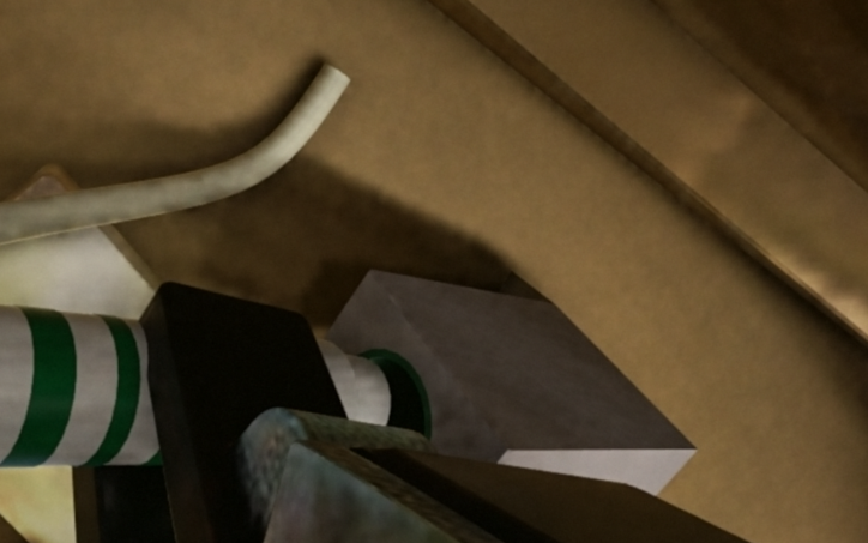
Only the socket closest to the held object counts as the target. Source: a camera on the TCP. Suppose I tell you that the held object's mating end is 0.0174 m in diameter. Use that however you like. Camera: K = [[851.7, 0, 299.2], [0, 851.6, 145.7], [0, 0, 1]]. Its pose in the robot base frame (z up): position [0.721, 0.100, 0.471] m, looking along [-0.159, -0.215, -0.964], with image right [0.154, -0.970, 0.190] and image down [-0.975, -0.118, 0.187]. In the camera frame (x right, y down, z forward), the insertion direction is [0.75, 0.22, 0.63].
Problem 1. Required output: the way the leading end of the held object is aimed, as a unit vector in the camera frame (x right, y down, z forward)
[0.75, 0.22, 0.63]

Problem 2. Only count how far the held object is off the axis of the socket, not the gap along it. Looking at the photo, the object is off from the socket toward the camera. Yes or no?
No

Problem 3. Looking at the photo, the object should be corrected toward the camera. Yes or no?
Yes

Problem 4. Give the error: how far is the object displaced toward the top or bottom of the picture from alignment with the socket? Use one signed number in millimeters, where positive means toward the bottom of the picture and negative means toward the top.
-2.8 mm

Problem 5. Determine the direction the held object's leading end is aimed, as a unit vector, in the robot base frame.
[-0.20, -0.89, -0.42]

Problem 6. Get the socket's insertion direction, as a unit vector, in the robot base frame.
[-0.20, -0.88, -0.42]

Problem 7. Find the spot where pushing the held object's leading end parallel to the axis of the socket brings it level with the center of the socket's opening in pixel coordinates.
(369, 401)

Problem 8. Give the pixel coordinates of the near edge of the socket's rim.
(424, 423)

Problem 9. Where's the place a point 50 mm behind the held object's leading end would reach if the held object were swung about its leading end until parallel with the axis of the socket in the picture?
(56, 386)

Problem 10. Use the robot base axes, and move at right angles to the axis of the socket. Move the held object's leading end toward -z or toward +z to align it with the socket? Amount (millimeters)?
+z, 2.4 mm

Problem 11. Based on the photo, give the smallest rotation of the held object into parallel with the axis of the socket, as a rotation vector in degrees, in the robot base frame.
[0, 0, 0]

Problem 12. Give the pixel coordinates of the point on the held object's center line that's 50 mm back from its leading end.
(56, 386)

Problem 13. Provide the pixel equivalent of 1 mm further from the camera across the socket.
4.8

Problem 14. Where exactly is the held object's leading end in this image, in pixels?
(359, 401)

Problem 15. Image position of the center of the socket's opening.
(376, 420)

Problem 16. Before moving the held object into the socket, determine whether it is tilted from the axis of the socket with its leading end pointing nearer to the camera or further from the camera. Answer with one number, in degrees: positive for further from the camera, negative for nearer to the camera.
0

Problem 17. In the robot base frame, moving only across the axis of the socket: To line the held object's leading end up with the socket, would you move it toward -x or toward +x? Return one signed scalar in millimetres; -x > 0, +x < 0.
1.9
